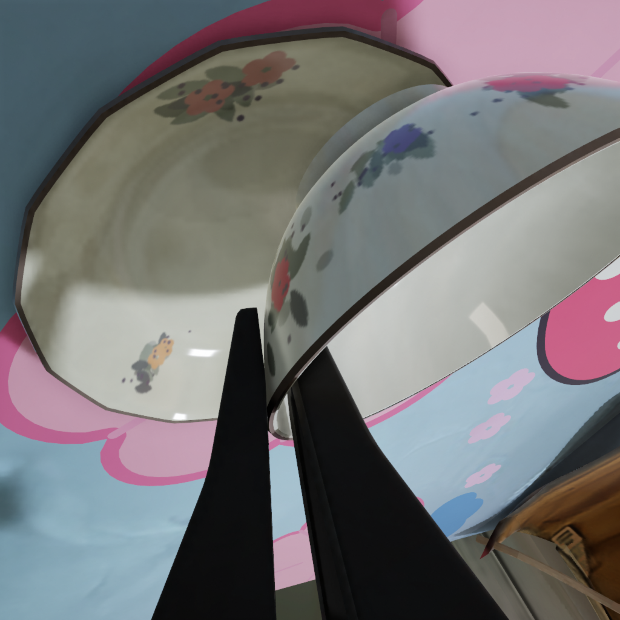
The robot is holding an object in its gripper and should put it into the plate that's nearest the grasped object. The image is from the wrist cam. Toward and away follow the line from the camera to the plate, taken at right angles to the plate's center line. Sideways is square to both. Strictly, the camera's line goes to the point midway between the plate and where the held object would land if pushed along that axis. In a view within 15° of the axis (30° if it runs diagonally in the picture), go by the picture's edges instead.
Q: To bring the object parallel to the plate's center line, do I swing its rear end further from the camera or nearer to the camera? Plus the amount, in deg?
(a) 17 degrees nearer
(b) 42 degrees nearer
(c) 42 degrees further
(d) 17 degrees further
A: a
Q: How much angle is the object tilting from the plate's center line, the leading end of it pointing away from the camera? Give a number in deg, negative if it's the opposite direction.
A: -17
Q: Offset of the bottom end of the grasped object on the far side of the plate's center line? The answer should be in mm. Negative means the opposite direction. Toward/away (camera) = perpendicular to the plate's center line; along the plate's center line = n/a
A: -17.6
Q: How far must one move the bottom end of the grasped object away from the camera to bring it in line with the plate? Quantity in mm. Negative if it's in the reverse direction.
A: 17.6
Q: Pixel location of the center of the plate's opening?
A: [280, 277]
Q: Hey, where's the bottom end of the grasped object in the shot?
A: [380, 166]
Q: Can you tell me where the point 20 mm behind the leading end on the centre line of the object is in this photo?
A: [435, 239]
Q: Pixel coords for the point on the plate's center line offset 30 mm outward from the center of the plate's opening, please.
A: [330, 370]
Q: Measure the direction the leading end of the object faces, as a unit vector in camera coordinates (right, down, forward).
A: [-0.49, -0.80, 0.36]
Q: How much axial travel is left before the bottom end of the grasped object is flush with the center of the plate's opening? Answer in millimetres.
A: 6.3 mm
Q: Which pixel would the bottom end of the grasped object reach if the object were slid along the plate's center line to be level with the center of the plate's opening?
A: [366, 150]
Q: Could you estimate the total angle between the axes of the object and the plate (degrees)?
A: 17
